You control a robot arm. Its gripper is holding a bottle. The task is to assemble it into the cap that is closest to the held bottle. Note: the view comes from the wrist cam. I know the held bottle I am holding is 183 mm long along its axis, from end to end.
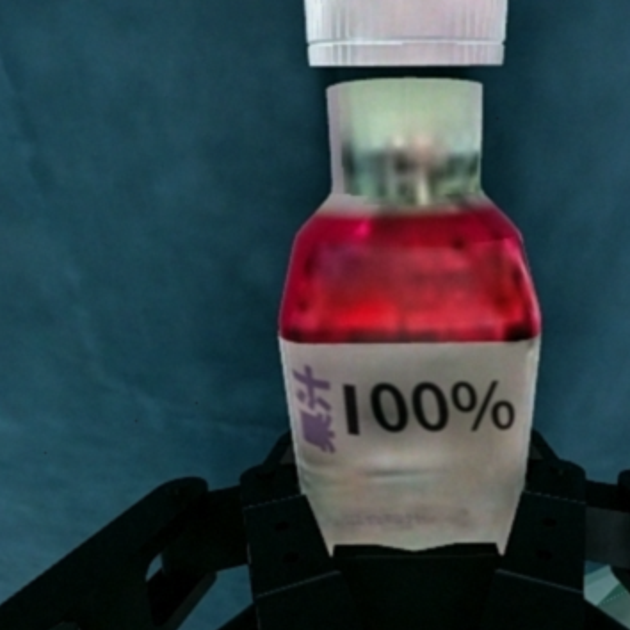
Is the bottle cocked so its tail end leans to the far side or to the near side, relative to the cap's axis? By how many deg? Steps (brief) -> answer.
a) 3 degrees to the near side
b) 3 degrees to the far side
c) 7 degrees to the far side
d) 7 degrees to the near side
Leading end at (404, 87)
50 mm back along its center line: (407, 305)
If it were straight, that would be at (402, 295)
The difference has a component of 10.6 px to the near side
At about 1.68 px/mm, that's 10.6 / 1.68 = 6.3 mm
Its tail end leans asin(6.3 / 50) = 7° that way, so its leading end points to the far side
Answer: d
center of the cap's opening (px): (405, 64)
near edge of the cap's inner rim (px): (405, 63)
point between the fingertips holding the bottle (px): (409, 443)
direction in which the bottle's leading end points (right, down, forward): [-0.02, -0.91, -0.42]
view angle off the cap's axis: 90 degrees
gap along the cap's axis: 4.2 mm
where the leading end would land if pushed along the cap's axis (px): (404, 64)
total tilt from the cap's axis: 7 degrees
